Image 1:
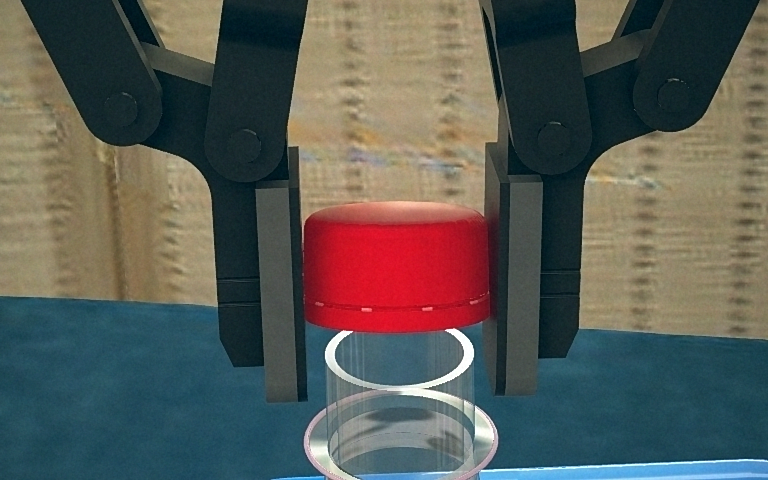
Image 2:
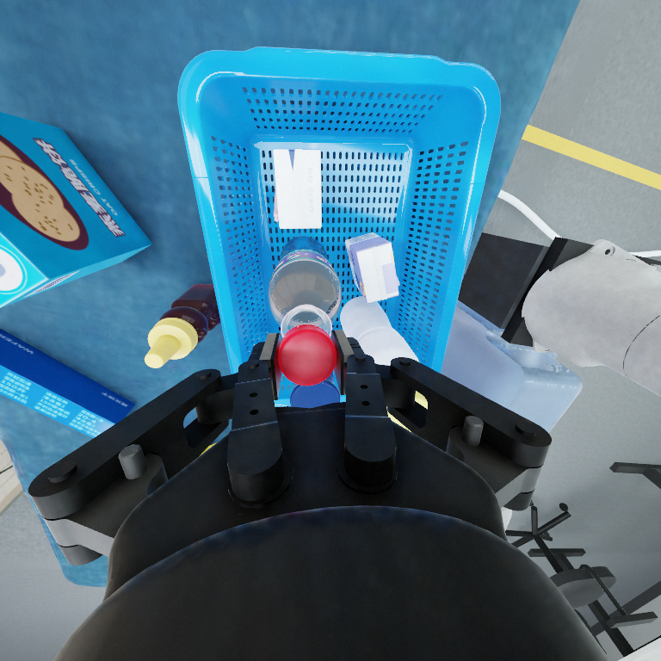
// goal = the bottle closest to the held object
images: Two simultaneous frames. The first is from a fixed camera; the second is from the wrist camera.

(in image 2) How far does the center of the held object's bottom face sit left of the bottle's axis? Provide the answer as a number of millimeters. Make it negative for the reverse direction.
0.4

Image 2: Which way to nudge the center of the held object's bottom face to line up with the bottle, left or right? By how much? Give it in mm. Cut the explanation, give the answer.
right, 0.4 mm

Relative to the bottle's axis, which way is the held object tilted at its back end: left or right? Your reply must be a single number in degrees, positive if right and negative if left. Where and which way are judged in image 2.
1

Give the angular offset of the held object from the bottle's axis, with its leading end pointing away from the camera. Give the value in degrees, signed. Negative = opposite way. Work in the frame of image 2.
18

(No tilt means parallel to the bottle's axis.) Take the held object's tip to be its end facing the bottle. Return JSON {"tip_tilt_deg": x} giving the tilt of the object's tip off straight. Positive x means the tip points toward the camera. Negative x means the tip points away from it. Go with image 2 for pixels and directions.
{"tip_tilt_deg": -18}

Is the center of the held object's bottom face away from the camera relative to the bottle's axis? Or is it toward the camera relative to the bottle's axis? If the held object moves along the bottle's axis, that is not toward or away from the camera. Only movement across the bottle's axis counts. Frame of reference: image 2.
away

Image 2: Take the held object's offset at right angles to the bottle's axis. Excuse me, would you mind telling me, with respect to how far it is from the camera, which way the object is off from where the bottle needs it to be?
Too far from the camera
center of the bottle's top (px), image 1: (399, 352)
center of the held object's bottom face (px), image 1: (396, 315)
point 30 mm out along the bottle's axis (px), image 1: (396, 188)
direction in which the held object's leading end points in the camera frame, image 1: [0.01, 0.99, 0.14]
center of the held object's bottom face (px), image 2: (306, 351)
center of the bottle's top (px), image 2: (307, 342)
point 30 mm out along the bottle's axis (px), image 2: (308, 372)
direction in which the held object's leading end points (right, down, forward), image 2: [-0.11, -0.16, 0.98]
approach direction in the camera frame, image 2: [-0.10, -0.45, 0.89]
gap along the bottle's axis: 7.7 mm
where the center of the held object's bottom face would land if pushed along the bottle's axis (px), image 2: (306, 344)
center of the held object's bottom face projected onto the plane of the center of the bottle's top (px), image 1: (397, 356)

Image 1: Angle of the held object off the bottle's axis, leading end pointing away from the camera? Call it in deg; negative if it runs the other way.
-18

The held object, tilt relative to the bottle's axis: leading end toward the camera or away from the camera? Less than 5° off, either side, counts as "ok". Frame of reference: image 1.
toward
